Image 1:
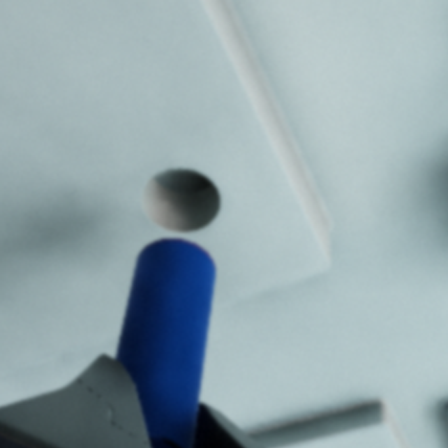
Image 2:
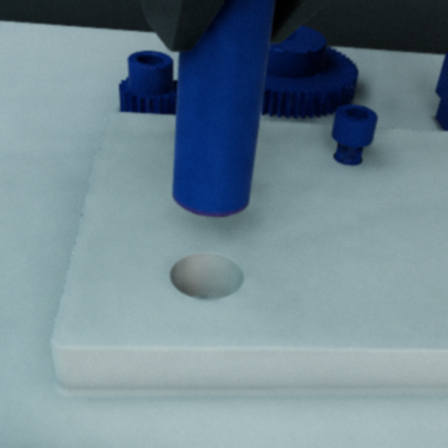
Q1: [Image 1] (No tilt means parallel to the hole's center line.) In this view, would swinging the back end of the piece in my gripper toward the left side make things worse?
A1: Yes
